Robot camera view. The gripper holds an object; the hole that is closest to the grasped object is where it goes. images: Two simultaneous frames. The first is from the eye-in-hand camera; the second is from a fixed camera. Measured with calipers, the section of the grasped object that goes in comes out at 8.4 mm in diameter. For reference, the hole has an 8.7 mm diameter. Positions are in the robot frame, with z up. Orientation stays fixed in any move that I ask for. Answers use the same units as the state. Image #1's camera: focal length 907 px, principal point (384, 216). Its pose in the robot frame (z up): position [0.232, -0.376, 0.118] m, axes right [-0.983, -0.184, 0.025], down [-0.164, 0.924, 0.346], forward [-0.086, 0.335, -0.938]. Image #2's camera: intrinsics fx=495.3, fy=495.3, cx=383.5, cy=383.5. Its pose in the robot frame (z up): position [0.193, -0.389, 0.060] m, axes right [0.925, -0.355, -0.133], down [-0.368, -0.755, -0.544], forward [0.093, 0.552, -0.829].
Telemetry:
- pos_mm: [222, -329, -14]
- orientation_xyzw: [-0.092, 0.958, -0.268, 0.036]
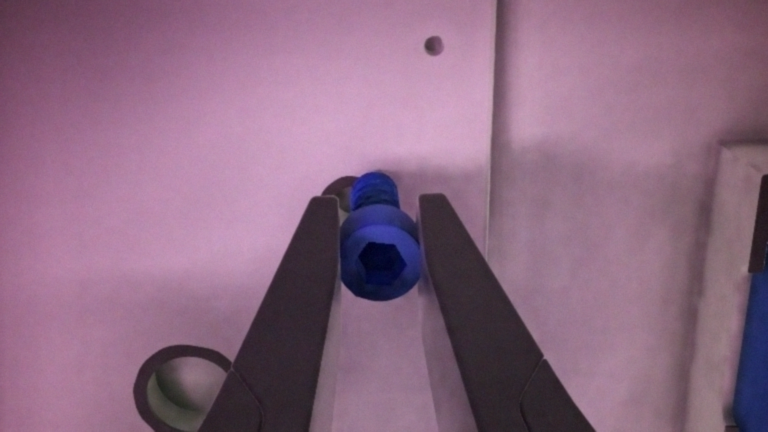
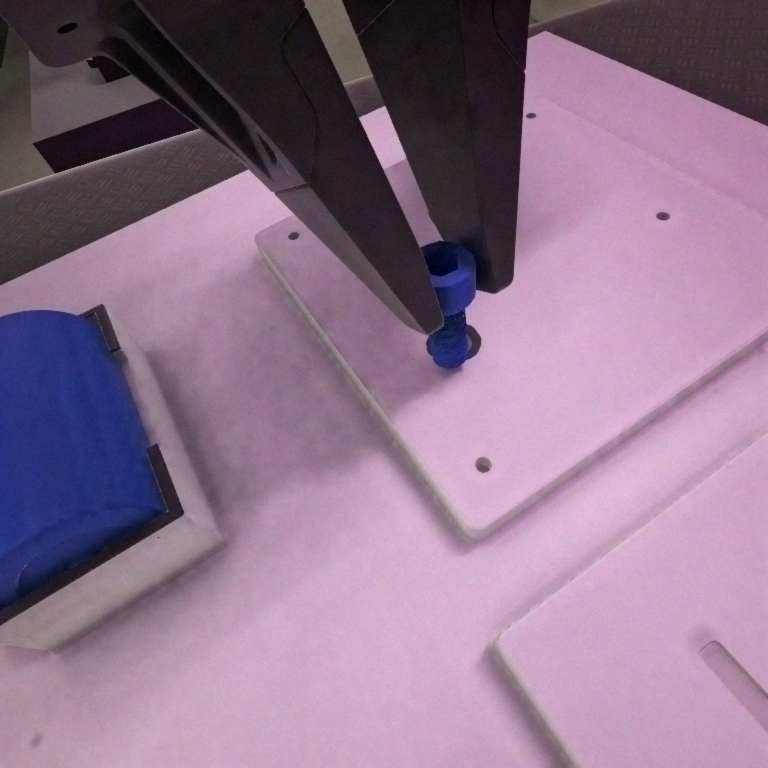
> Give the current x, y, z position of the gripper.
[222, -329, -14]
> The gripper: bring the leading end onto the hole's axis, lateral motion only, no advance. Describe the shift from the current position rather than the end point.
[3, 4, 0]
